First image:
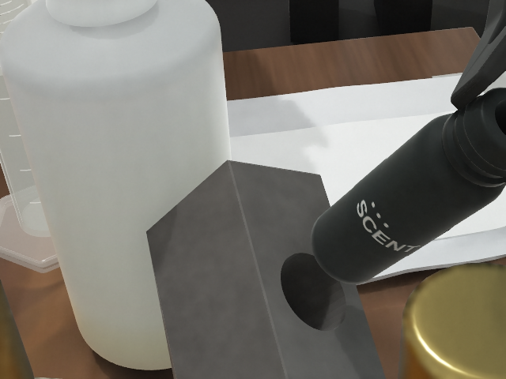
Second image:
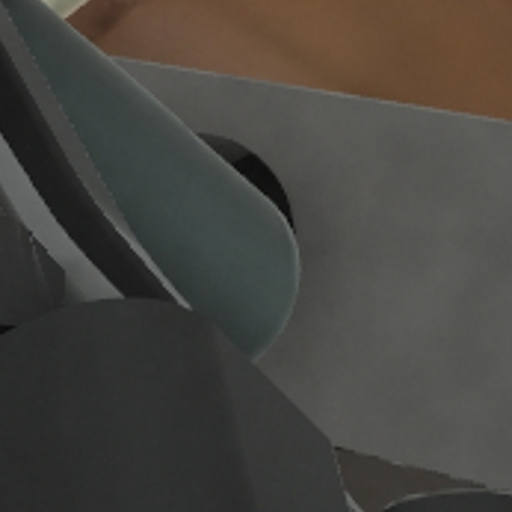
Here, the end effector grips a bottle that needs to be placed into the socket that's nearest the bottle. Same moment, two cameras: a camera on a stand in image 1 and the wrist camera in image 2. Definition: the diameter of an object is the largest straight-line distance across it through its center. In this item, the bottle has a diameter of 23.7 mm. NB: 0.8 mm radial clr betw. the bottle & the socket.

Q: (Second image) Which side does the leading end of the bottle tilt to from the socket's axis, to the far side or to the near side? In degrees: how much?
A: Near side, 4°
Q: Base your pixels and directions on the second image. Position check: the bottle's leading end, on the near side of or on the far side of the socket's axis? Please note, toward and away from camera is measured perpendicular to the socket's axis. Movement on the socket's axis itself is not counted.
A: Near side
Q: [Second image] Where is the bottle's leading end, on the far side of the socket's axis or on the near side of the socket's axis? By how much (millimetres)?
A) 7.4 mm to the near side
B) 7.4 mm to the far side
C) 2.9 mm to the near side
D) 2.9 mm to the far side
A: A
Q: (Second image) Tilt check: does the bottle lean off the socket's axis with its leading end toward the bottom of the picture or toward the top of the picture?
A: Down
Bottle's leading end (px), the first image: [344, 247]
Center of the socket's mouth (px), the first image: [314, 290]
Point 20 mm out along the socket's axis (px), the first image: [359, 262]
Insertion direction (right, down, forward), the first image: [-0.59, 0.49, 0.64]
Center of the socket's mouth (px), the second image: [194, 241]
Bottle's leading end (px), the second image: [206, 287]
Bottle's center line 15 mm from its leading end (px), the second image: [143, 239]
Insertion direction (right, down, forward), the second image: [0.50, 0.14, 0.85]
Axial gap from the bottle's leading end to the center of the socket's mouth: 13.3 mm
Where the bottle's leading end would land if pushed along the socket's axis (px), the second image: [252, 288]
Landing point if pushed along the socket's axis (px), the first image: [316, 266]
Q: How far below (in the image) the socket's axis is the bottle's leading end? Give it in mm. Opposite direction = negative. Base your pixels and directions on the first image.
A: -5.8
